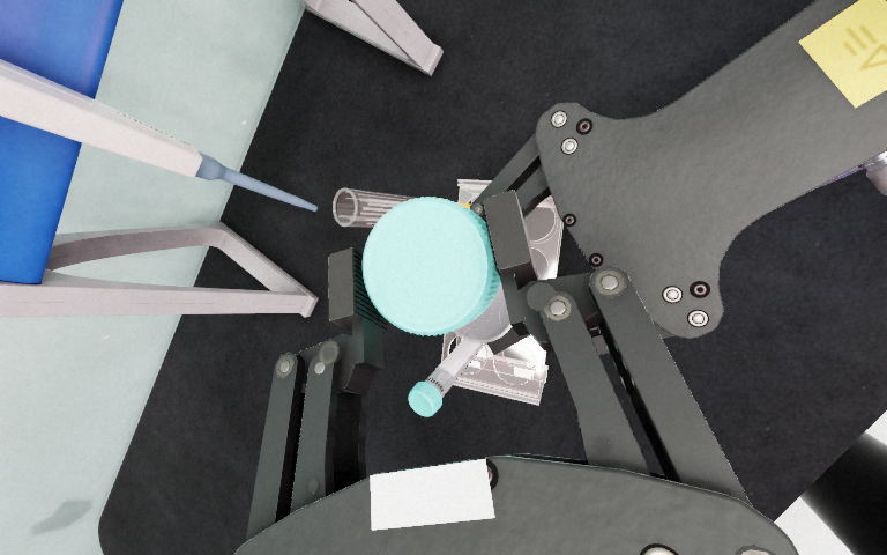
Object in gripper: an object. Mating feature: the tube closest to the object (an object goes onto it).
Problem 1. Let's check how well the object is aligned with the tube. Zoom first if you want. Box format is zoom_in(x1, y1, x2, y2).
zoom_in(290, 110, 570, 390)
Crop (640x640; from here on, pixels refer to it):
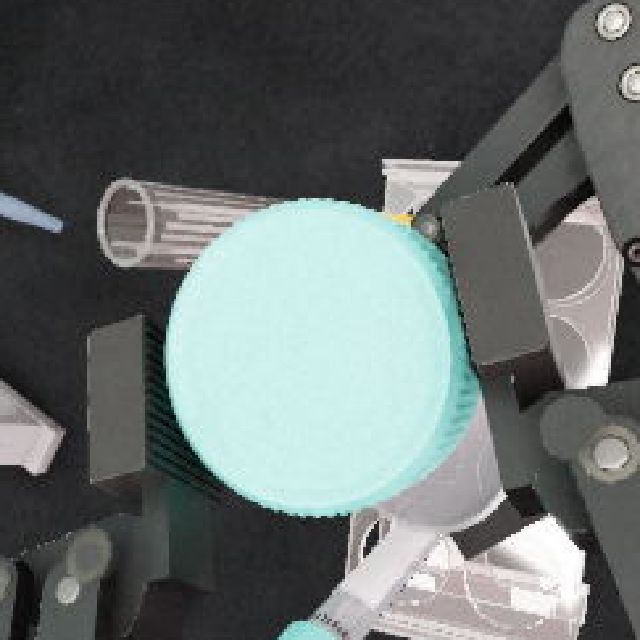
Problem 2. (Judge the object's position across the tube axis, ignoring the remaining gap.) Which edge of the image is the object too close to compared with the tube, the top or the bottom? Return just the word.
top
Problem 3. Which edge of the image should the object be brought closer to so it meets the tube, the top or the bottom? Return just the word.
bottom
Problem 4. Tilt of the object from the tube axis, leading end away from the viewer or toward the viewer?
away
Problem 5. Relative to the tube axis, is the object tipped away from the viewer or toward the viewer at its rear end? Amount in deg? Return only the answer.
toward, 4°
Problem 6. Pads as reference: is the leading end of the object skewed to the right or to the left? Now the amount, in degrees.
right, 1°
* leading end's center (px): [340, 357]
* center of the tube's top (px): [428, 443]
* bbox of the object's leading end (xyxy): [209, 212, 484, 501]
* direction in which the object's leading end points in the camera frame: [0.27, -0.04, 0.96]
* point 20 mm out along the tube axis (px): [390, 462]
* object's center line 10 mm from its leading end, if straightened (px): [307, 360]
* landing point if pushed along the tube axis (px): [411, 353]
